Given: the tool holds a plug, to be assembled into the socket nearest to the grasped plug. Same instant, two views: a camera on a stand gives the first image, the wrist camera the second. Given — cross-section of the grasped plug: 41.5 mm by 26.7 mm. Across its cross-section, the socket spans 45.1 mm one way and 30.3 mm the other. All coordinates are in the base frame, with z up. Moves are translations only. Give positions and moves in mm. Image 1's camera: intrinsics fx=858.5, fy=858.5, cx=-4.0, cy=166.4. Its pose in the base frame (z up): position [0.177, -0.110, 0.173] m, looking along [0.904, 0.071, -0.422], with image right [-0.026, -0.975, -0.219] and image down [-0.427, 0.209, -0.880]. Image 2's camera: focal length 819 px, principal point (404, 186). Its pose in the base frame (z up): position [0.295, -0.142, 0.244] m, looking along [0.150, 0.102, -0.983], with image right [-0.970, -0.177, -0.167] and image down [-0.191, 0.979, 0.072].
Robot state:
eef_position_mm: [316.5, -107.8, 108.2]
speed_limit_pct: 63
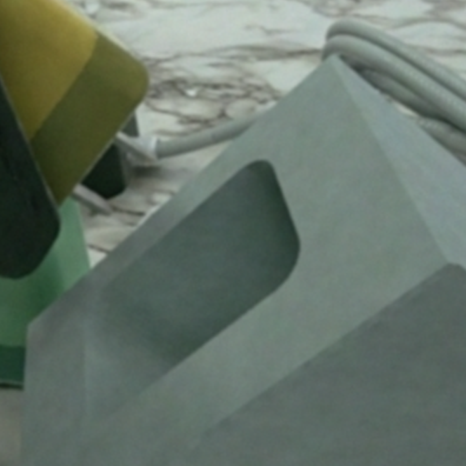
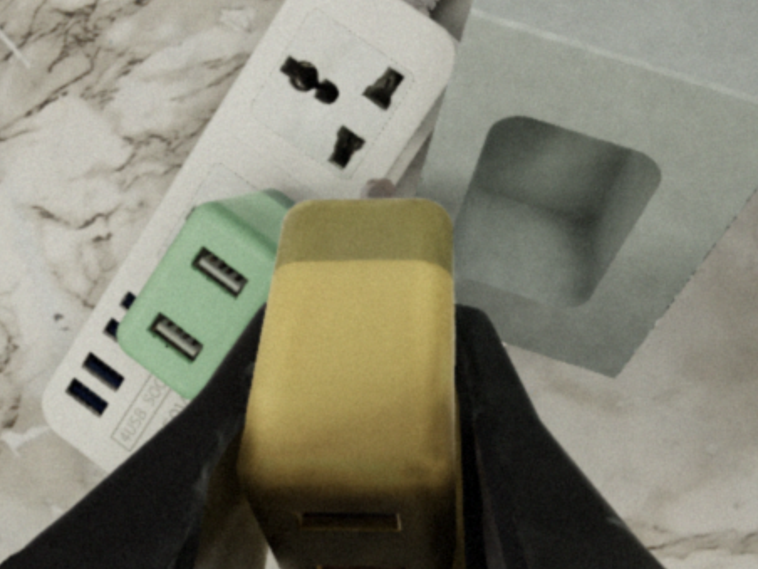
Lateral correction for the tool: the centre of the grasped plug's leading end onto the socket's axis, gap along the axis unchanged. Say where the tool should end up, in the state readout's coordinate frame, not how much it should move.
[287.1, -106.9, 107.4]
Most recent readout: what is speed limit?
63%
